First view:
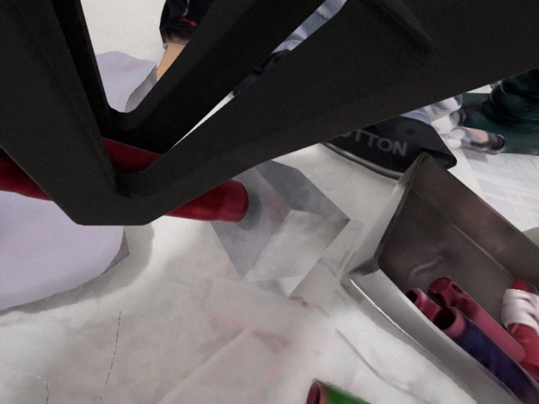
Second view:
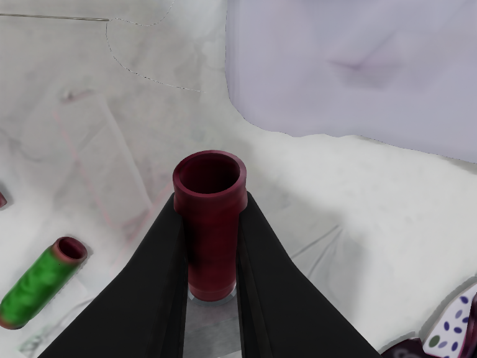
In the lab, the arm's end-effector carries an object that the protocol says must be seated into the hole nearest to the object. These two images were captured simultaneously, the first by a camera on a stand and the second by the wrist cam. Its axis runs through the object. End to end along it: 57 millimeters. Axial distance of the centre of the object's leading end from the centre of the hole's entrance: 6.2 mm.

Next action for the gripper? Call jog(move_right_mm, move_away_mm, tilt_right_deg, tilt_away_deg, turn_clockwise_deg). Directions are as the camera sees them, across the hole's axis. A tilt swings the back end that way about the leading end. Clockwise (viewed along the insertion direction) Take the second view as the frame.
jog(0.0, 2.1, 1, 4, 0)
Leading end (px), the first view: (234, 201)
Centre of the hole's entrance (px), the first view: (245, 207)
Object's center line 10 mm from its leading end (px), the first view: (208, 195)
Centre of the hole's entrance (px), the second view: (212, 285)
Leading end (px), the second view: (212, 282)
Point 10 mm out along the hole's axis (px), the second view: (212, 270)
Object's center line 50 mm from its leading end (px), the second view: (210, 192)
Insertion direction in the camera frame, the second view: [-0.05, 0.65, 0.76]
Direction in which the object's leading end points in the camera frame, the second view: [-0.04, 0.59, 0.81]
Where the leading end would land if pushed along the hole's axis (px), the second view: (212, 291)
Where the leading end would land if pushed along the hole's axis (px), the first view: (249, 203)

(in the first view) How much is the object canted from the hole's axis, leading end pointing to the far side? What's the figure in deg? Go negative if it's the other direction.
4

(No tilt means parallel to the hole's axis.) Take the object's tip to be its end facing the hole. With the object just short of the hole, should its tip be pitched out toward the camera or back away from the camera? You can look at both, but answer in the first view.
Out toward the camera

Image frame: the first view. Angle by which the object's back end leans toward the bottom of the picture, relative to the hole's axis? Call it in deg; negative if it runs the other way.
-2

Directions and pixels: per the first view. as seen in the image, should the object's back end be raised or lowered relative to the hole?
it should be lowered.
